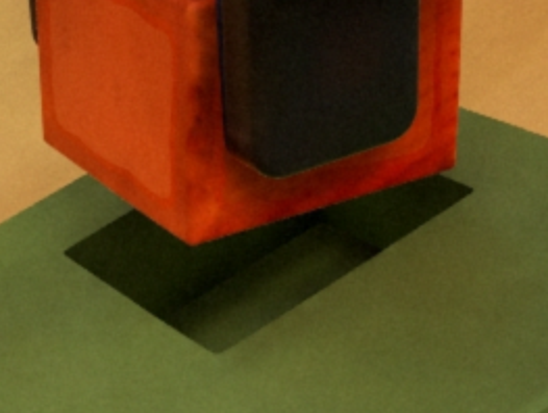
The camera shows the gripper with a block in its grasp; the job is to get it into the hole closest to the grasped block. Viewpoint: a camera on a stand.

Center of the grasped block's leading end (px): [241, 156]
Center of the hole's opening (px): [258, 223]
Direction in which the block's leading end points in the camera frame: [0.04, 0.88, 0.47]
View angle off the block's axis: 67°
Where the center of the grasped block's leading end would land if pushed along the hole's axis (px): [262, 222]
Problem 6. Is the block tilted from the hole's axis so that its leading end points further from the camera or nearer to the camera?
Nearer
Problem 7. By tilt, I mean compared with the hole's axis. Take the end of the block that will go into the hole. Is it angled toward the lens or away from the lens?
Toward the lens
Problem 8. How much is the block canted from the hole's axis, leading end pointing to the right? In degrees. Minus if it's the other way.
-15
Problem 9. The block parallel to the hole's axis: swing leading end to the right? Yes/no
Yes
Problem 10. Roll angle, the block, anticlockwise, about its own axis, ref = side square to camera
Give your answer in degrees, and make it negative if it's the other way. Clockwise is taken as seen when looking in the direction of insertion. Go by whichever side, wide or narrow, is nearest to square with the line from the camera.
+33
